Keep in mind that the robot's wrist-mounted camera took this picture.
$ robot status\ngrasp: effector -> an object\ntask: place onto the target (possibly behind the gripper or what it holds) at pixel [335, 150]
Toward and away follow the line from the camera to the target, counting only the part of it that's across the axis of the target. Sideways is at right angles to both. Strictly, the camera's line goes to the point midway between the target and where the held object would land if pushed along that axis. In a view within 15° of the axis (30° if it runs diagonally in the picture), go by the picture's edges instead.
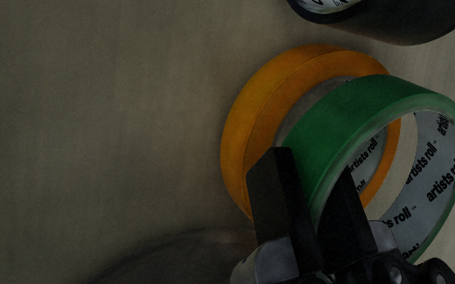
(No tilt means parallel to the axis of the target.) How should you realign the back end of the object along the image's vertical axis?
Tilt it up

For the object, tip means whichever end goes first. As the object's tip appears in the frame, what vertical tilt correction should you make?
Tip tilted down

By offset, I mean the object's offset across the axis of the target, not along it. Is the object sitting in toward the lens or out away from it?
in

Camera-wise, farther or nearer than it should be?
Nearer

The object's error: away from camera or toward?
Toward the camera.
